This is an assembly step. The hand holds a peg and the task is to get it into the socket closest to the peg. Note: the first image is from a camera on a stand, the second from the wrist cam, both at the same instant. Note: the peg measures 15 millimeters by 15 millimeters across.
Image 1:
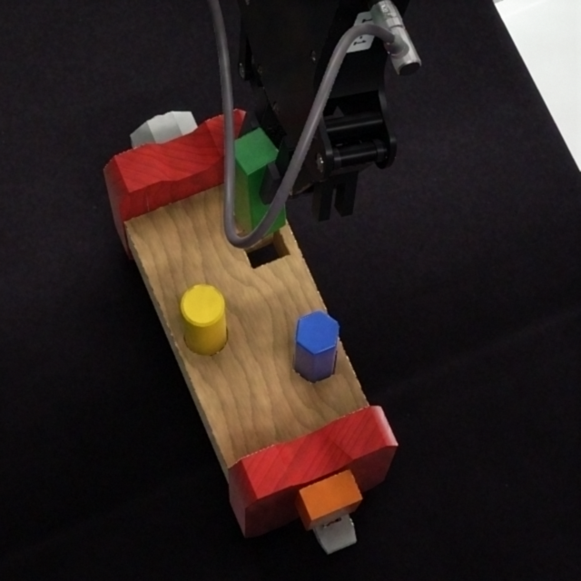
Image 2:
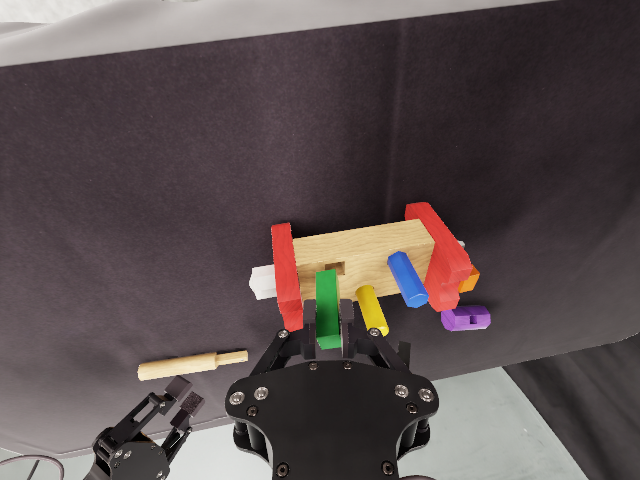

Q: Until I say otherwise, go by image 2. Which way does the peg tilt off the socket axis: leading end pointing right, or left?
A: right

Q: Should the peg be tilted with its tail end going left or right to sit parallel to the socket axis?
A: right

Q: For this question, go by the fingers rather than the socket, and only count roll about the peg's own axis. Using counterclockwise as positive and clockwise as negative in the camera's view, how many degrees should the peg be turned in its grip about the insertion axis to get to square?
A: -13°

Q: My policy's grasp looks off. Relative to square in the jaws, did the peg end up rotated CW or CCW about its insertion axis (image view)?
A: CCW

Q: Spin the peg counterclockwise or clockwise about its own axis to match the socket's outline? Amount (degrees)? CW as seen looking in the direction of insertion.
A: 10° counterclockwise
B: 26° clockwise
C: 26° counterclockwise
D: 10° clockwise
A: D

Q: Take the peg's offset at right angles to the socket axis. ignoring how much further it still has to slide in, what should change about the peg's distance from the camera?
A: make it farther

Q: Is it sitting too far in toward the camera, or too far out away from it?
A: Too far in toward the camera
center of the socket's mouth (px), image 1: (263,243)
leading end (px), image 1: (260,220)
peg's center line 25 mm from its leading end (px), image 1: (257,189)
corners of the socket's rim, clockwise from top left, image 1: (236,233), (274,218), (289,254), (252,269)
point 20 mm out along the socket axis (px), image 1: (263,227)
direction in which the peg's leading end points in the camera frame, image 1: [0.03, 0.42, 0.91]
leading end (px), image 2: (327,276)
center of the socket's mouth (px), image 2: (335,269)
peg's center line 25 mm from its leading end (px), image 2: (328,303)
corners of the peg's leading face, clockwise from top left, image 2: (315,271), (335,267), (339,280), (319,283)
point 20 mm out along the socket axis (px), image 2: (340,290)
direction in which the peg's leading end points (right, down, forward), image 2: [-0.01, -0.67, 0.74]
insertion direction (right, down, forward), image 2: [-0.17, -0.66, 0.73]
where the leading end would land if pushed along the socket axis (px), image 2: (325,269)
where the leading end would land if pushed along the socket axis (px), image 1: (260,225)

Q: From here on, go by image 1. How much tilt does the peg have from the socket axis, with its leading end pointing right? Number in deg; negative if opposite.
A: 3

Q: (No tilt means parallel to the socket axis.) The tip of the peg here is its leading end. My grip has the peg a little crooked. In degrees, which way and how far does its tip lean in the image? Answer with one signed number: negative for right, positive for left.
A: -3°
